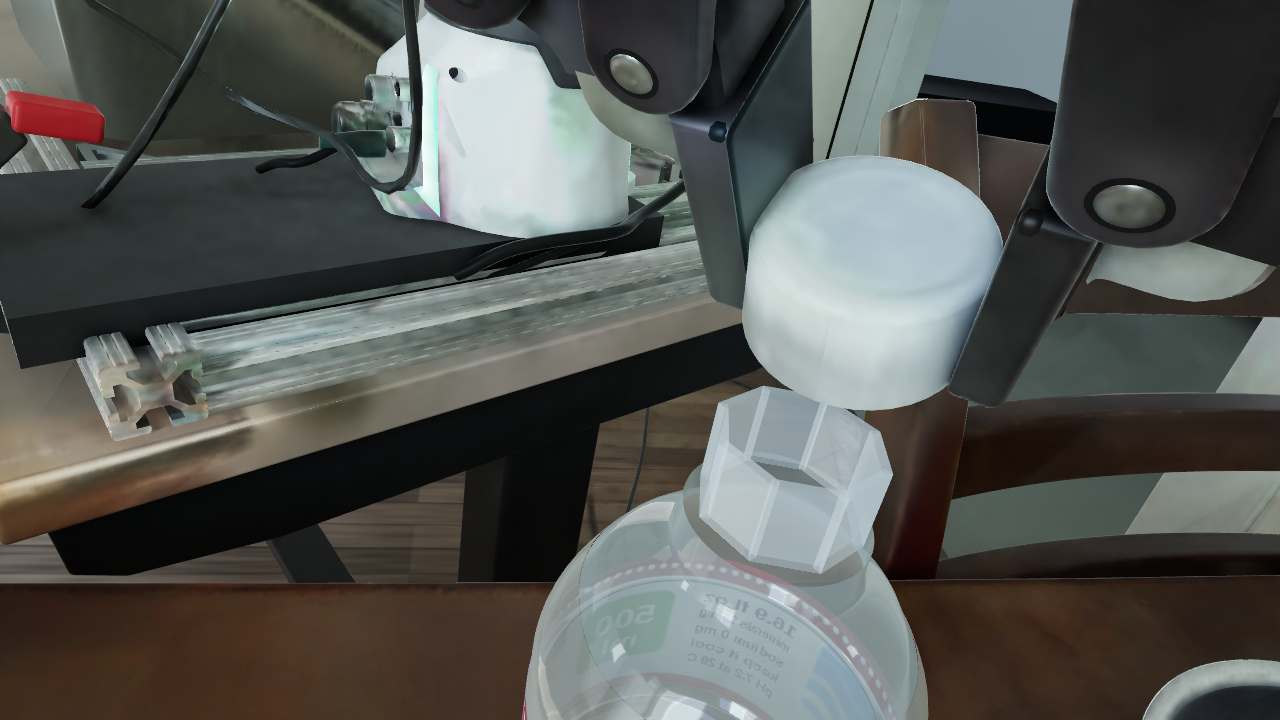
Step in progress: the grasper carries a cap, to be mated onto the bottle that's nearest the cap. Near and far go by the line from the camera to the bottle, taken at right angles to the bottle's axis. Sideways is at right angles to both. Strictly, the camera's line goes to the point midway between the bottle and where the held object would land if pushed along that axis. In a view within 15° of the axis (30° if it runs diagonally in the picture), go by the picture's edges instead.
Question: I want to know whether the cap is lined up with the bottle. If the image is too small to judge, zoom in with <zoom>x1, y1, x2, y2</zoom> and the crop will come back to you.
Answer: <zoom>570, 150, 1030, 610</zoom>
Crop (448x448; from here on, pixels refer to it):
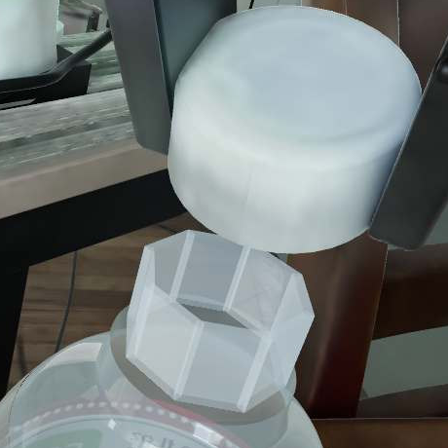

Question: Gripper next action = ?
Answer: Swing the cap's back end 4.3° right and 23.0° farther from the camera, pivoting on its lower end. Move the cap 1.5 mm left and 9.3 mm closer to the camera. Then slide it straight on.

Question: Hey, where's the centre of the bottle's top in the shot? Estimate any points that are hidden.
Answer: [227, 279]

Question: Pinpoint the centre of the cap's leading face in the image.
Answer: [276, 166]

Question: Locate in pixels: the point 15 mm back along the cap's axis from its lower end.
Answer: [294, 84]

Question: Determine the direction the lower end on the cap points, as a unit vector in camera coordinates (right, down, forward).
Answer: [0.06, 0.63, 0.77]

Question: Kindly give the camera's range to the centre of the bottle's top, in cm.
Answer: 10.9 cm

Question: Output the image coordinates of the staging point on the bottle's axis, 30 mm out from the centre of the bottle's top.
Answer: [293, 77]

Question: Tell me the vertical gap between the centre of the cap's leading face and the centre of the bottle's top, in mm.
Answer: 14.2 mm

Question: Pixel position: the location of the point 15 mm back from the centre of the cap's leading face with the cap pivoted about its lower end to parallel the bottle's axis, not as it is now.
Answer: [311, 64]

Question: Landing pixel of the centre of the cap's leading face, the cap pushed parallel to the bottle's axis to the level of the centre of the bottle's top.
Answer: [248, 250]
